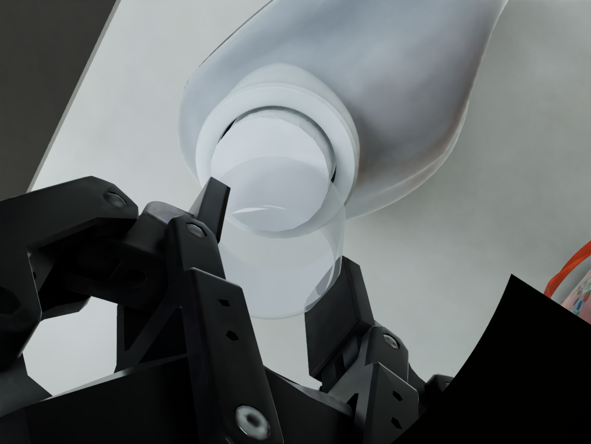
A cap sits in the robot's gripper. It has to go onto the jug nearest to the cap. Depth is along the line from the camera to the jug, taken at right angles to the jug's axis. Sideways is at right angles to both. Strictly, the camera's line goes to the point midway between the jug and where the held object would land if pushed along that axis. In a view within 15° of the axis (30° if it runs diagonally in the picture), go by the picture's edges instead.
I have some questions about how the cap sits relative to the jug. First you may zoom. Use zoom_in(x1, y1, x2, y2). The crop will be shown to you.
zoom_in(130, 10, 470, 350)
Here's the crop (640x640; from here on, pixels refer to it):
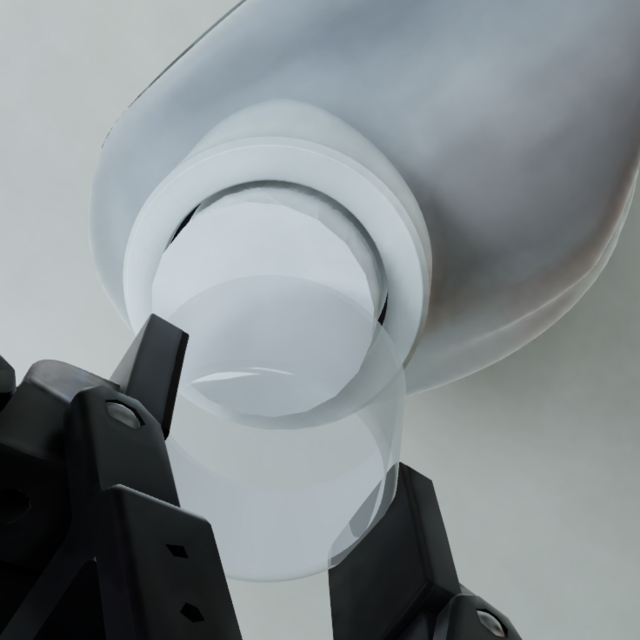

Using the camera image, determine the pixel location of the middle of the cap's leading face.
(275, 389)

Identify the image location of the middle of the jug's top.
(261, 314)

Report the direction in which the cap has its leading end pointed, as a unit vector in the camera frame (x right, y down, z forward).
[0.09, -0.55, 0.83]

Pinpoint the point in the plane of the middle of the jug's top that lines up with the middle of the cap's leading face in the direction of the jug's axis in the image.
(281, 377)

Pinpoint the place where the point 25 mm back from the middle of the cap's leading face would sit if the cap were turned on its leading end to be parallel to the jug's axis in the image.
(245, 452)

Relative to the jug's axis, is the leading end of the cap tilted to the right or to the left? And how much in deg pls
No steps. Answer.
Left, 8 deg

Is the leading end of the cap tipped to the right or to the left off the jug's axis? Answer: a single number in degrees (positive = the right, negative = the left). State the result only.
-8

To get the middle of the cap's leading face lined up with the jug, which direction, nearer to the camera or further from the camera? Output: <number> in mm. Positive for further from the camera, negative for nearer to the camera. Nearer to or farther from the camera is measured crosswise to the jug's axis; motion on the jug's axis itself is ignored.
-9.0

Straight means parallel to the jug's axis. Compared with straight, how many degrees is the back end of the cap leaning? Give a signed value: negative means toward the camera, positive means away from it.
+7°

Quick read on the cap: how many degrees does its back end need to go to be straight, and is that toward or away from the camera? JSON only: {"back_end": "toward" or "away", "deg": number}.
{"back_end": "toward", "deg": 7}

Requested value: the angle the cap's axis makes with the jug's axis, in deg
11 deg
